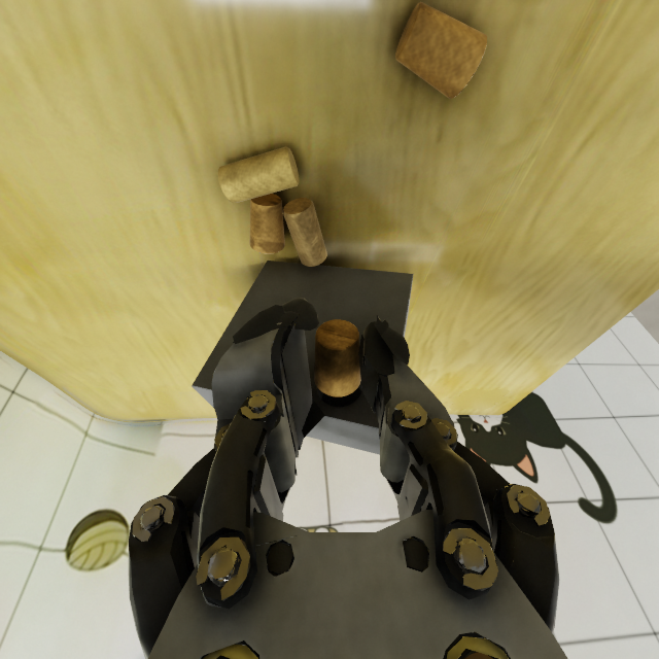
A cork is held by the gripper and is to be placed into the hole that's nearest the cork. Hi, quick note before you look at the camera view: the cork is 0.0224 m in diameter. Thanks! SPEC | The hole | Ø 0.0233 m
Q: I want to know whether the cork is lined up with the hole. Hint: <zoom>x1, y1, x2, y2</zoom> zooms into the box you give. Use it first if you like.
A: <zoom>280, 320, 400, 440</zoom>
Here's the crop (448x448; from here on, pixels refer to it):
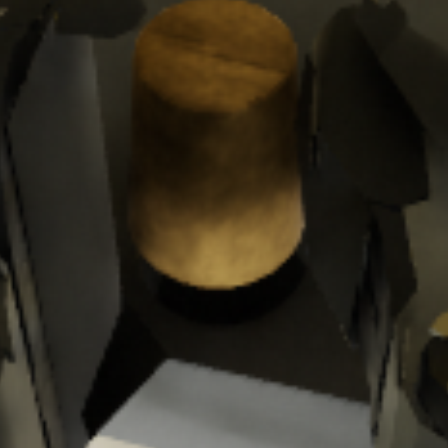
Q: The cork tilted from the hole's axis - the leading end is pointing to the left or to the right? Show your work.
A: Leading end at (215, 214)
30 mm back along its center line: (214, 52)
If it were straight, that would be at (188, 77)
The difference has a component of 31.0 px to the right
At about 9.28 px/mm, that's 31.0 / 9.28 = 3.3 mm
Its tail end leans asin(3.3 / 30) = 6° that way, so its leading end points to the left
Answer: left
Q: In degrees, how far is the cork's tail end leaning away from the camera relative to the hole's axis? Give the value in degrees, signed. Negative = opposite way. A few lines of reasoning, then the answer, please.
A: Leading end at (215, 214)
30 mm back along its center line: (214, 52)
If it were straight, that would be at (188, 77)
The difference has a component of 20.9 px further from the camera
At about 7.42 px/mm, that's 20.9 / 7.42 = 2.8 mm
Its tail end leans asin(2.8 / 30) = 5° that way, so its leading end points nearer to the camera
Answer: 5
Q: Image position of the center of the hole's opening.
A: (223, 242)
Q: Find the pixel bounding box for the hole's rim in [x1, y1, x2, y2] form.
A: [136, 166, 311, 325]
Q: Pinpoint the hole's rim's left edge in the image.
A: (136, 259)
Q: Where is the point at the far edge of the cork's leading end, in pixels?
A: (201, 145)
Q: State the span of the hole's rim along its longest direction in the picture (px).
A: 177
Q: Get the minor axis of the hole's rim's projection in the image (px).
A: 158
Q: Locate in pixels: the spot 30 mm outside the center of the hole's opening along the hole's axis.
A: (198, 117)
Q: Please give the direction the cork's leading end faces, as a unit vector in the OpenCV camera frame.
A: [0.02, 0.70, 0.71]
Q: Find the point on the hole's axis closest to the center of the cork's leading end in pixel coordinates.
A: (217, 213)
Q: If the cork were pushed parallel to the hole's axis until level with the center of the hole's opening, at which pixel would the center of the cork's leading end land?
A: (221, 242)
